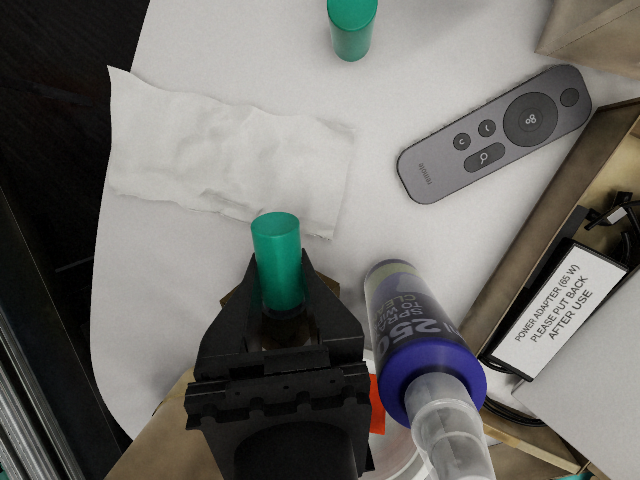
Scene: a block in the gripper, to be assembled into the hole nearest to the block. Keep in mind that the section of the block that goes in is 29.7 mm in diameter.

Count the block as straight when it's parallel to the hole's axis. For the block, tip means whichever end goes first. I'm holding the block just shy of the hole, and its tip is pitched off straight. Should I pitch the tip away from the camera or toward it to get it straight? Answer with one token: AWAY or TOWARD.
AWAY
